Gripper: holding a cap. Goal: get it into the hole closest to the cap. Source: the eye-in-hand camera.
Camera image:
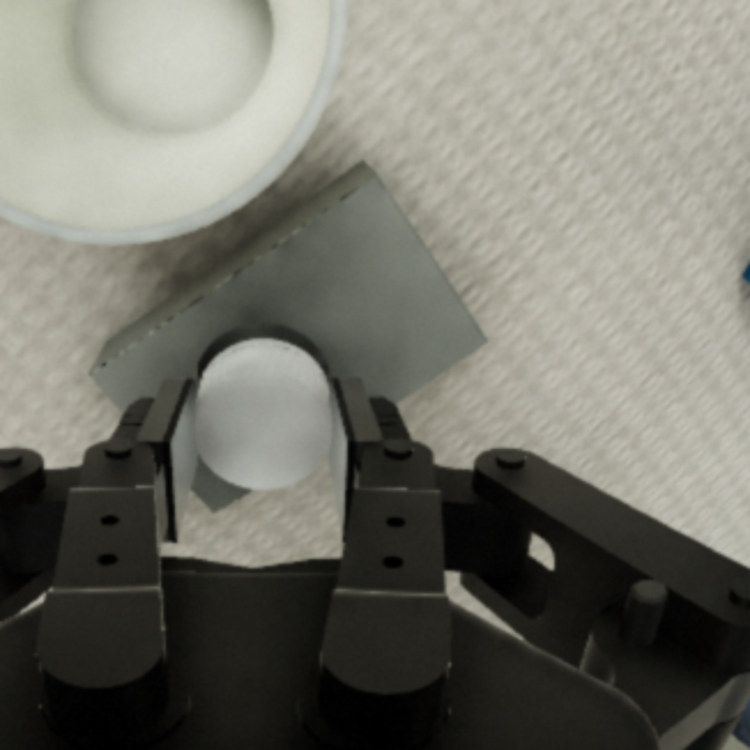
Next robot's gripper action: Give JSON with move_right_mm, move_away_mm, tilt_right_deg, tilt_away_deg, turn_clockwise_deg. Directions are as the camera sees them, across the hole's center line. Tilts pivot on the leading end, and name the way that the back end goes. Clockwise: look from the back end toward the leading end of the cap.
{"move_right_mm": -0.3, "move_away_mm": 0.1, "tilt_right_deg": 1, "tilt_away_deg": 2, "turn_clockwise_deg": 0}

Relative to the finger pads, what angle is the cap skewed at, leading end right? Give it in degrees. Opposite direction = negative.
0

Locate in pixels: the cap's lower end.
(263, 399)

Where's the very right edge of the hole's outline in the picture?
(331, 386)

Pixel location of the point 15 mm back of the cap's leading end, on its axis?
(262, 427)

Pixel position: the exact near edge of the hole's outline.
(262, 322)

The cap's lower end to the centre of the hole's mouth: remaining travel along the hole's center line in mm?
7.0 mm

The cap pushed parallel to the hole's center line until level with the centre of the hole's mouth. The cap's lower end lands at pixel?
(263, 386)

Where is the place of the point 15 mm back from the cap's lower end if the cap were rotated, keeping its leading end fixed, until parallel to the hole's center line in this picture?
(263, 429)
